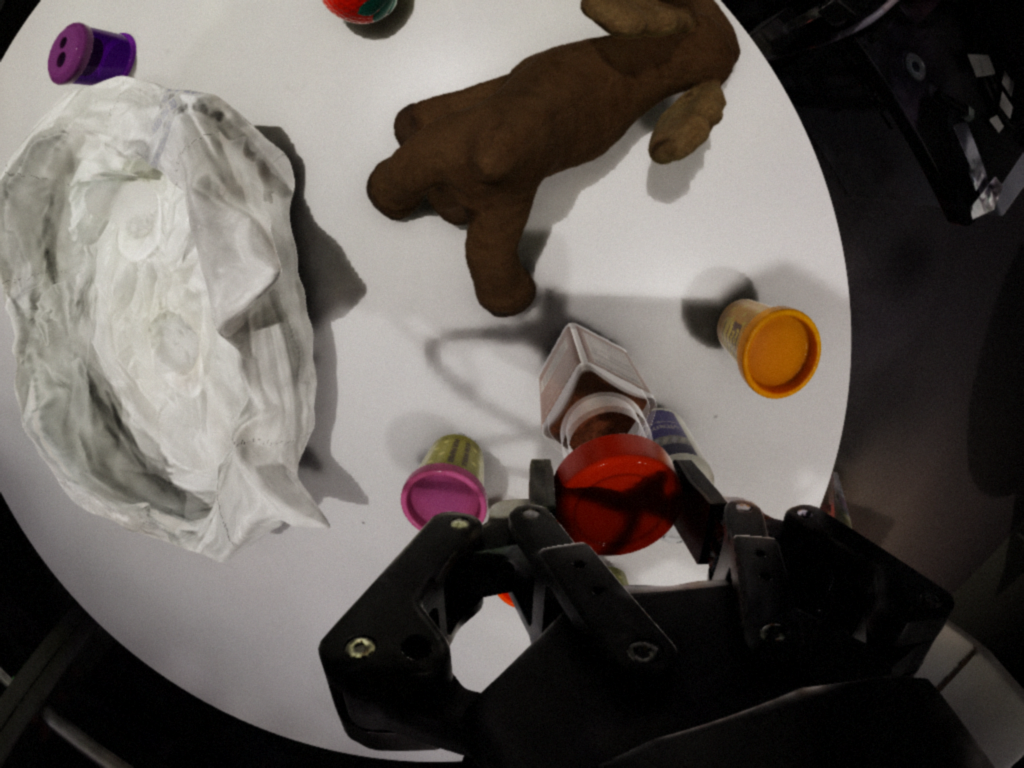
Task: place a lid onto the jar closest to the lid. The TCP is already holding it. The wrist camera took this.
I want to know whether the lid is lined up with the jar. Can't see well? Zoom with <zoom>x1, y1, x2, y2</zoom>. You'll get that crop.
<zoom>510, 390, 740, 620</zoom>
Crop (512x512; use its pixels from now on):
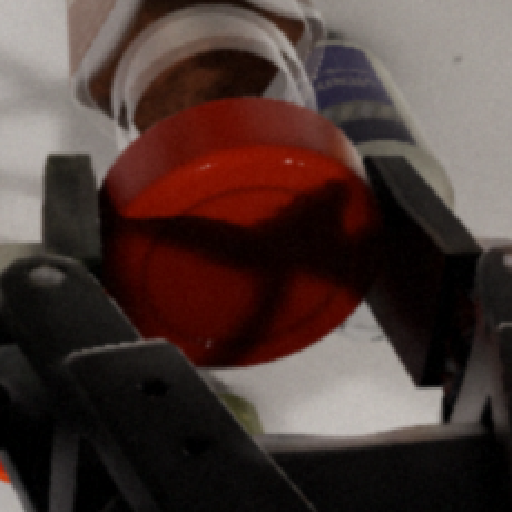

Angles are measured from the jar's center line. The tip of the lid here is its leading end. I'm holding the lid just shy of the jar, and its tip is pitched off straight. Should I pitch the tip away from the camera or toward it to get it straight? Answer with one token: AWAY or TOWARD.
AWAY

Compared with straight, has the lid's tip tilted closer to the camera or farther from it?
Closer to the camera.

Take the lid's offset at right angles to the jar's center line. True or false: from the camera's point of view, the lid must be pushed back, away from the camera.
True

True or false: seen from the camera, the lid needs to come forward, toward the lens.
False

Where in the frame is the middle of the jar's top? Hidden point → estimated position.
(218, 130)

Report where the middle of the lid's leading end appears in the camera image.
(231, 214)

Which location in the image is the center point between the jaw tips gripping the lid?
(222, 202)

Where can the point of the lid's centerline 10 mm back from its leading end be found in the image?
(241, 254)

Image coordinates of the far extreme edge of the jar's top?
(241, 211)

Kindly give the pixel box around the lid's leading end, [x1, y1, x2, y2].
[92, 96, 365, 315]

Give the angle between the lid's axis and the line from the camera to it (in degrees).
40

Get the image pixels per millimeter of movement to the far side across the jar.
4.6

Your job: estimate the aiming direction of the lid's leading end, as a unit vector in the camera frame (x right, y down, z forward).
[0.02, -0.44, 0.90]

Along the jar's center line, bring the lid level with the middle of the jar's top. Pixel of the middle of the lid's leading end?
(205, 118)
